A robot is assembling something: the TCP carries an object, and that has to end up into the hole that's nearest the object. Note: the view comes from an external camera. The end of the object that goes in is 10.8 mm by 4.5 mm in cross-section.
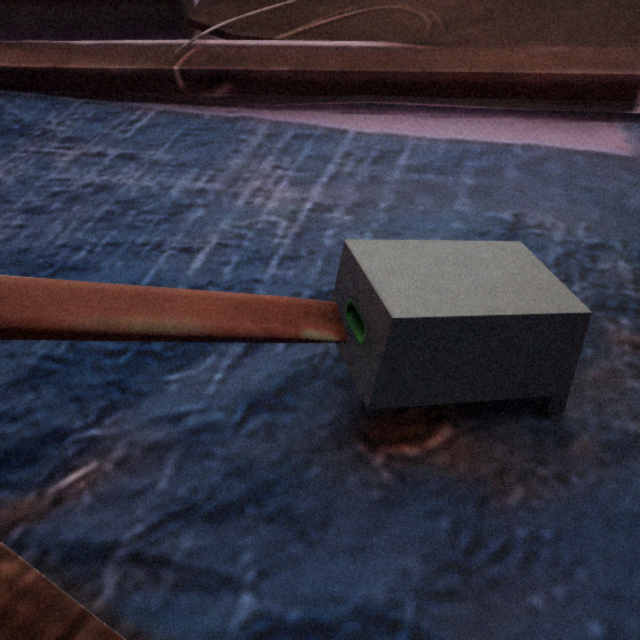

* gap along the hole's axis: 4.9 mm
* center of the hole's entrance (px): [355, 321]

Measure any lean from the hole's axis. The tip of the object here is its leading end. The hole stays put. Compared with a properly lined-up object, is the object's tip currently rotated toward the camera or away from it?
The tip is rotated 16° away from the camera.

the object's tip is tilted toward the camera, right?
no

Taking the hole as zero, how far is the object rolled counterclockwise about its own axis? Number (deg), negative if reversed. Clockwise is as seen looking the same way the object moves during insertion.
-25
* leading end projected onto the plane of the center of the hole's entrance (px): [360, 321]
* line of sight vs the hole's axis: 68 degrees
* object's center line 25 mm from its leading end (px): [245, 317]
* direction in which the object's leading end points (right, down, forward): [0.82, 0.04, 0.57]

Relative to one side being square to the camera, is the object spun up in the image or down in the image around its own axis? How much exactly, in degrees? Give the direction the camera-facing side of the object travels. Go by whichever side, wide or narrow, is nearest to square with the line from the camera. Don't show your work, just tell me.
31 degrees up
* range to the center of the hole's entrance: 16.7 cm

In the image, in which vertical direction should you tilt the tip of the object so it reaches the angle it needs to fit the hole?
Up

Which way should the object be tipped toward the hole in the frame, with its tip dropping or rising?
rising

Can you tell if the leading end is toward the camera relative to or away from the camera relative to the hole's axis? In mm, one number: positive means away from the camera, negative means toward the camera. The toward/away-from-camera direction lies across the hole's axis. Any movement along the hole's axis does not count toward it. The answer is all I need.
-3.5

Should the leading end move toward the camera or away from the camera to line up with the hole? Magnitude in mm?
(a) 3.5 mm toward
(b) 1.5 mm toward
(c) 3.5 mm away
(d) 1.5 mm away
c
